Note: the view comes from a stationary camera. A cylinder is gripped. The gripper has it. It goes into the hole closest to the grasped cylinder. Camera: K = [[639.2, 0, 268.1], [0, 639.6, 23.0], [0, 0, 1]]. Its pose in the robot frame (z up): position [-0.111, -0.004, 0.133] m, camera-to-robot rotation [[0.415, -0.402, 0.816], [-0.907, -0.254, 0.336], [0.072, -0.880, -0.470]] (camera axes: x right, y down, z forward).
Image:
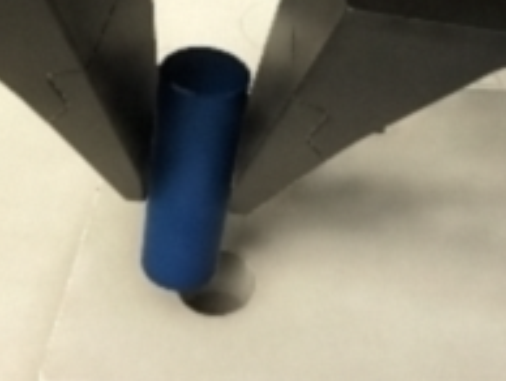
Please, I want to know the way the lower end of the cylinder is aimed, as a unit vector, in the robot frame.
[-0.03, 0.08, -1.00]
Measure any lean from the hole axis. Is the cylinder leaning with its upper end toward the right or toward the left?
Its upper end is leaning toward the right.
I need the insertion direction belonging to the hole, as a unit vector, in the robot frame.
[0.00, 0.00, -1.00]
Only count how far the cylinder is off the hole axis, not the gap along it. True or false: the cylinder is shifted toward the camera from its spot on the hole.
False
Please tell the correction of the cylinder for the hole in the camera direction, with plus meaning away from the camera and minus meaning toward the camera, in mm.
-3 mm
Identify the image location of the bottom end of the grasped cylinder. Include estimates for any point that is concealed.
(179, 260)
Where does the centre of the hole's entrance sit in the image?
(216, 280)
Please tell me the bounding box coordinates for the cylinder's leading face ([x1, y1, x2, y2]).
[141, 231, 217, 293]
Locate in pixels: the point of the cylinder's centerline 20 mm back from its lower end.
(189, 190)
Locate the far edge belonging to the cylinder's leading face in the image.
(181, 231)
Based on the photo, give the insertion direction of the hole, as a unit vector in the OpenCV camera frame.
[-0.07, 0.88, 0.47]
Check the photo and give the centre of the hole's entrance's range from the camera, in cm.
14.8 cm
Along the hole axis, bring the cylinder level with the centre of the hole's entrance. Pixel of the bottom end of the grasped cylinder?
(179, 270)
